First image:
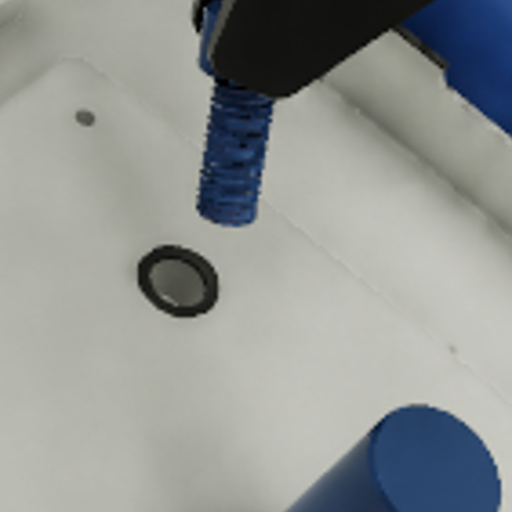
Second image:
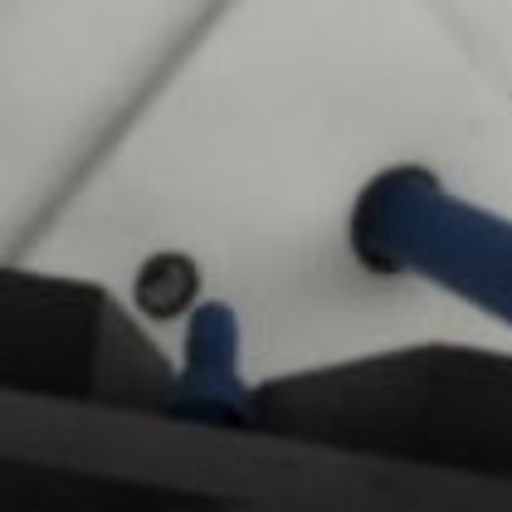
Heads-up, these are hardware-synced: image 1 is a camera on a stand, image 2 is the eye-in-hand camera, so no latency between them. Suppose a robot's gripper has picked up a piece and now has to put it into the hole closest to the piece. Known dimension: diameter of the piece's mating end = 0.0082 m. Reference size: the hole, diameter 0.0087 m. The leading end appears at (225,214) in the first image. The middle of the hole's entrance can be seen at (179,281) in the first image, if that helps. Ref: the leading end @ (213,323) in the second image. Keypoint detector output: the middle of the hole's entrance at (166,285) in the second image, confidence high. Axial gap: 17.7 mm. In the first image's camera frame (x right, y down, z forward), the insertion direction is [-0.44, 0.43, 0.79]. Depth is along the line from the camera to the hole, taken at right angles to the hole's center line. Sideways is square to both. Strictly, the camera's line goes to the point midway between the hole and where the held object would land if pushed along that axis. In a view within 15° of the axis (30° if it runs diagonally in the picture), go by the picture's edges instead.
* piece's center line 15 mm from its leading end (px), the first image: (241,111)
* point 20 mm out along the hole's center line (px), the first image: (230,200)
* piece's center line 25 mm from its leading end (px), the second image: (207,419)
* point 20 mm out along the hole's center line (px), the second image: (215,330)
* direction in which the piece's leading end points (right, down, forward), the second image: [0.12, -0.38, 0.92]
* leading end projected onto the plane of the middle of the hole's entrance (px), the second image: (170,284)
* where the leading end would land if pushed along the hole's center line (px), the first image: (180,284)
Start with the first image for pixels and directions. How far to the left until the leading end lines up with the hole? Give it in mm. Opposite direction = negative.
0
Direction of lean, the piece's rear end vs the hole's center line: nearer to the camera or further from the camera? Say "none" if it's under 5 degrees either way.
further
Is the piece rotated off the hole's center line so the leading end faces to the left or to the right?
right
